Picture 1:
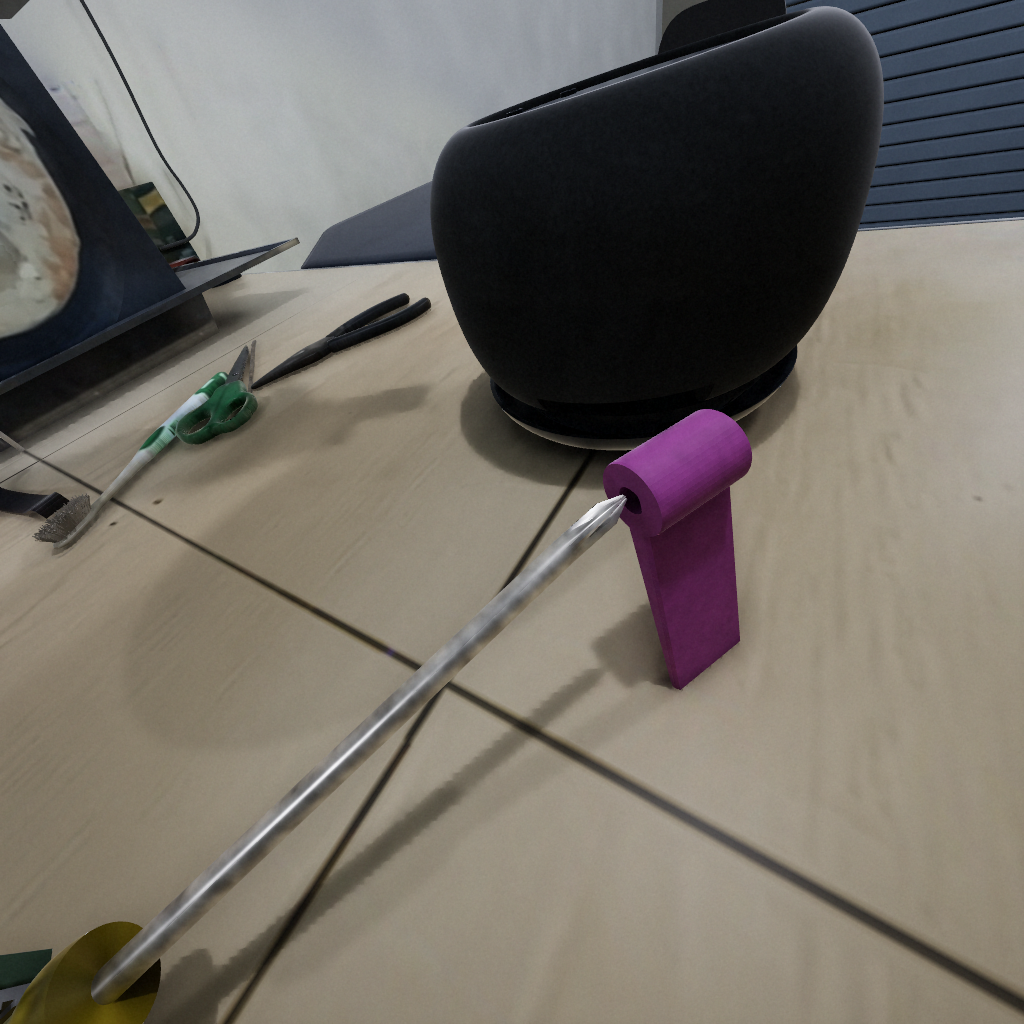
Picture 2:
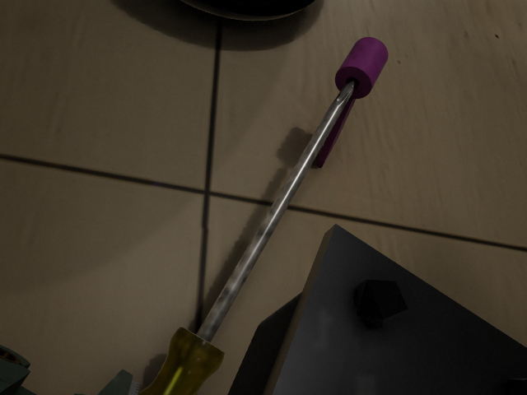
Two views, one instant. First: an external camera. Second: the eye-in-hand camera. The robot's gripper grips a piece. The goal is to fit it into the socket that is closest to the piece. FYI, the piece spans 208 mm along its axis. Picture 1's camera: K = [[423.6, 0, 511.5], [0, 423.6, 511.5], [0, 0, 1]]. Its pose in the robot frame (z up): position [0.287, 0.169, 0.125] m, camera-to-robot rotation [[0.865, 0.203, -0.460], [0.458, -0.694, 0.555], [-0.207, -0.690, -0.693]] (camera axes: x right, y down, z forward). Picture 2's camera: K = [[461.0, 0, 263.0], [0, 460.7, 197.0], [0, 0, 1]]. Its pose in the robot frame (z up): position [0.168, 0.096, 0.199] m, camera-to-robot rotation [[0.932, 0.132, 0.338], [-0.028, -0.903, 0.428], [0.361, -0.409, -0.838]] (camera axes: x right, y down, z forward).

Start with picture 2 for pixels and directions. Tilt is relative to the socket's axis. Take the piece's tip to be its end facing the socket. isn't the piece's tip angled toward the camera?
yes
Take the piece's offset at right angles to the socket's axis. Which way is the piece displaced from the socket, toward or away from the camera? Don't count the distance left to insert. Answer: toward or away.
toward
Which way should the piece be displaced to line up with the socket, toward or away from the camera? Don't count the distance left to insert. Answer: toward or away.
away
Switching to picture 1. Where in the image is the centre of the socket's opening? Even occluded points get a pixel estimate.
[630, 500]
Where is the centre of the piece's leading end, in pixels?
[624, 496]
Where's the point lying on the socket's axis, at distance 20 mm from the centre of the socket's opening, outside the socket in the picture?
[550, 552]
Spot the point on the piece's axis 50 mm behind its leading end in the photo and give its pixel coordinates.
[436, 674]
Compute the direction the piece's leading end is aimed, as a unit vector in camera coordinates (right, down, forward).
[0.73, -0.67, 0.09]
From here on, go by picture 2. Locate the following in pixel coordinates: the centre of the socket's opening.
[352, 83]
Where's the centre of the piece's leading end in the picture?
[353, 81]
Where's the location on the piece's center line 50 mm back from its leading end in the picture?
[300, 171]
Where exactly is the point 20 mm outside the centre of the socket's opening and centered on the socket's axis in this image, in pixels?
[336, 110]
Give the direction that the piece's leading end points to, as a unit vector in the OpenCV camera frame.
[0.49, -0.81, 0.31]
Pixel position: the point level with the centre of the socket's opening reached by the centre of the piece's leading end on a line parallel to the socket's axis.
[354, 80]
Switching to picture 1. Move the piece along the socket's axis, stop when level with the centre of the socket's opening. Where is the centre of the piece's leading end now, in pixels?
[628, 494]
